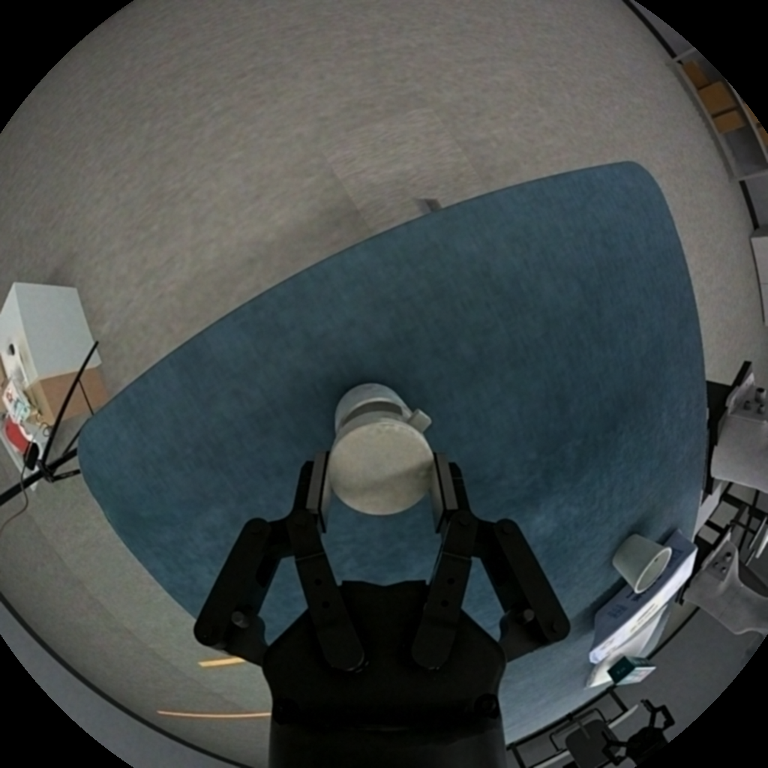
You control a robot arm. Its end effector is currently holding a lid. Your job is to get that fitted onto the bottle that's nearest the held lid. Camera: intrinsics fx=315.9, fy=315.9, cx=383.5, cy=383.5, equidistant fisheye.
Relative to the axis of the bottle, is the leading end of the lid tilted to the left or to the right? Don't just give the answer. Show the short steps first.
Leading end at (380, 455)
10 mm back along its center line: (380, 464)
If it were straight, that would be at (382, 463)
The difference has a component of 2.5 px to the left
At about 1.9 px/mm, that's 2.5 / 1.9 = 1.3 mm
Its rear end leans asin(1.3 / 10) = 7° that way, so its leading end points to the right
Answer: Right
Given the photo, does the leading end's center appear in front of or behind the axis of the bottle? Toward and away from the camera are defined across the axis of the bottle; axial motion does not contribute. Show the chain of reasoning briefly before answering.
Leading end at (380, 455), bottle at (378, 439)
Gap along the axis ≈ 6.0 mm
Pushed straight on, it lands at (378, 451)
Its miss has a component of 11.6 px away from the viewer
Scale that way ≈ 1.62 px/mm
Offset = 11.6 / 1.62 = 7.2 mm
Answer: Behind
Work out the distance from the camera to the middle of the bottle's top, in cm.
17.9 cm
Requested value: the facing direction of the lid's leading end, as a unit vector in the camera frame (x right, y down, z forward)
[-0.03, -0.25, 0.97]
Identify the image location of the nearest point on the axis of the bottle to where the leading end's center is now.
(380, 443)
